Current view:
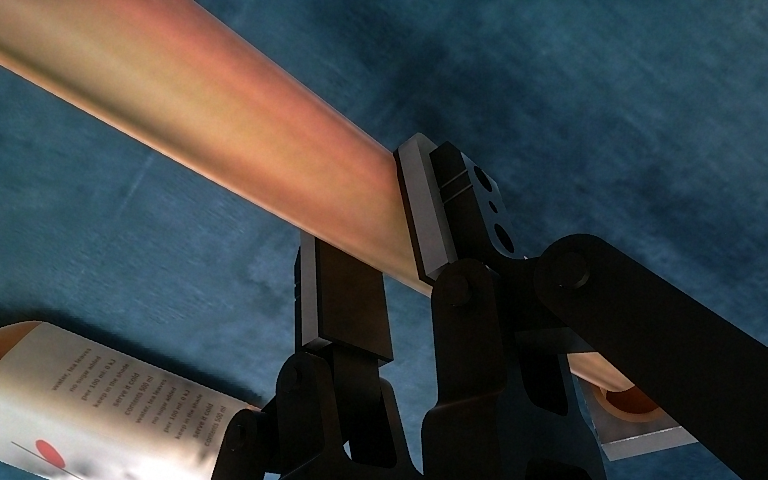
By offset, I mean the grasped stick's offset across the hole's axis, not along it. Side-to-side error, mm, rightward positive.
-5 mm
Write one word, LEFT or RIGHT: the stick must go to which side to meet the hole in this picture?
RIGHT
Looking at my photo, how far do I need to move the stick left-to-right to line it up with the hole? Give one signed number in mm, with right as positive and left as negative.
+5 mm
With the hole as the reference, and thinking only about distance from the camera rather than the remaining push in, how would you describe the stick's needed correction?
Closer to the camera
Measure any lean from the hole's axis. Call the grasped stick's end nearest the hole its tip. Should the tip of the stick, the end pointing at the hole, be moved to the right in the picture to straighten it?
No
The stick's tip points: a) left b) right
b
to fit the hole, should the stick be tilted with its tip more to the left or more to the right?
left
